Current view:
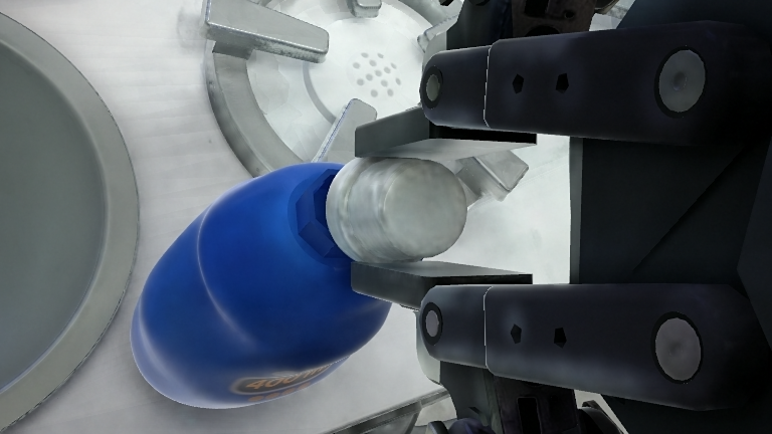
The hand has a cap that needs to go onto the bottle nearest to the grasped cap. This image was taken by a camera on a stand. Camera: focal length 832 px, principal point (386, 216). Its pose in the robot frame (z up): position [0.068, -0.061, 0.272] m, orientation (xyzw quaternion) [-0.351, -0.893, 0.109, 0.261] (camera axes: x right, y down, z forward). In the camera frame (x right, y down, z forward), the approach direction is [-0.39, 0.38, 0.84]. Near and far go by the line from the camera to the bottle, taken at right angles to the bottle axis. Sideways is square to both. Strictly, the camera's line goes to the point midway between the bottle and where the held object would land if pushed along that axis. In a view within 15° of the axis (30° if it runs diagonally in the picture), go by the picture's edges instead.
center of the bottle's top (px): (347, 207)
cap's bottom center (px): (378, 209)
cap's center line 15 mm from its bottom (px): (407, 208)
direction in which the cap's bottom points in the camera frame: [-0.41, 0.01, 0.91]
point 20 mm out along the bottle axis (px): (381, 168)
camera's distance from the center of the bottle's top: 18.7 cm
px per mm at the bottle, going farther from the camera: 3.8
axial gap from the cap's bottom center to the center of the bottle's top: 6.3 mm
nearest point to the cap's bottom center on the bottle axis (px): (357, 195)
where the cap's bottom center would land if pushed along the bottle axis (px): (367, 220)
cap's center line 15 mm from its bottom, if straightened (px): (406, 181)
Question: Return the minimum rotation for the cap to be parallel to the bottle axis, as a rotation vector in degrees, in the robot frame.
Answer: [17, -14, 0]
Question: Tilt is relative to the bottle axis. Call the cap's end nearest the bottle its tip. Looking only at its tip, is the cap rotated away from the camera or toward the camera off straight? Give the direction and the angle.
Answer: Away from the camera, 16°
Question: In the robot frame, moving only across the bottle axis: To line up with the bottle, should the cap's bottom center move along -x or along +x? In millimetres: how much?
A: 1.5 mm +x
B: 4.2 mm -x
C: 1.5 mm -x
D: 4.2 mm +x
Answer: A
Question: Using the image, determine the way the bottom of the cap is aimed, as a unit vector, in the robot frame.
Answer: [-0.24, -0.28, -0.93]
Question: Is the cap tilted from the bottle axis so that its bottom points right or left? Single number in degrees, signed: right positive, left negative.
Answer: -15
